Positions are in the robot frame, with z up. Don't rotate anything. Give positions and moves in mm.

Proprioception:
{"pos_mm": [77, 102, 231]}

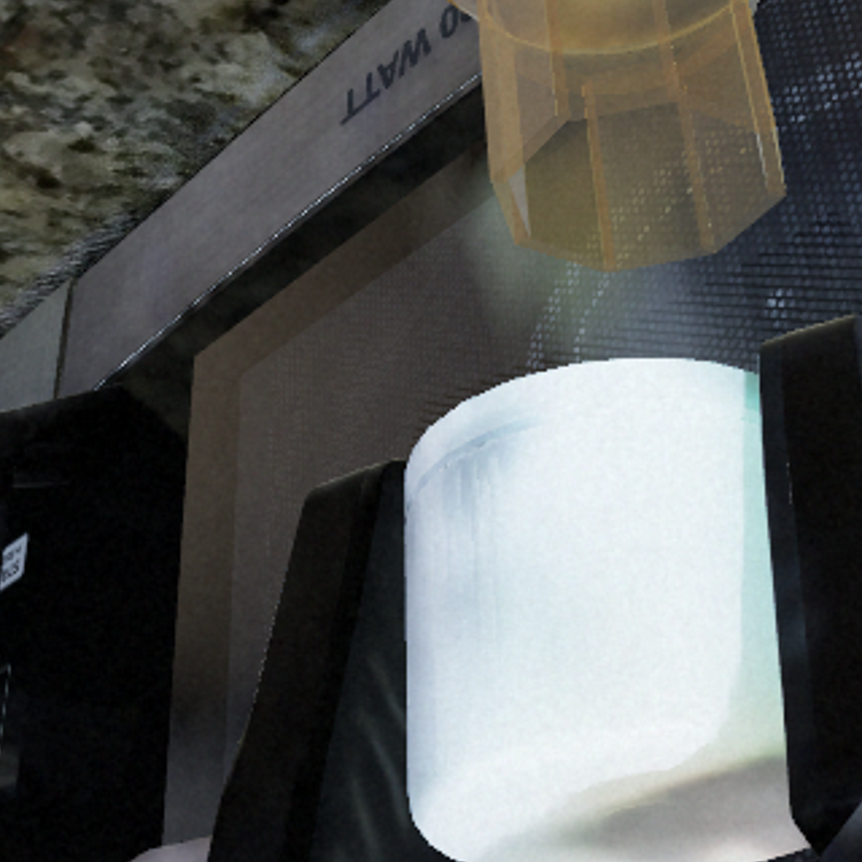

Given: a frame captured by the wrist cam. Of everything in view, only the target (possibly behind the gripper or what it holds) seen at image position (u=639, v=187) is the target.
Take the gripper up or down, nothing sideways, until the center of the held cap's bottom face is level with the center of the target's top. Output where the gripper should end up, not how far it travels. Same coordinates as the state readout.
[77, 102, 204]
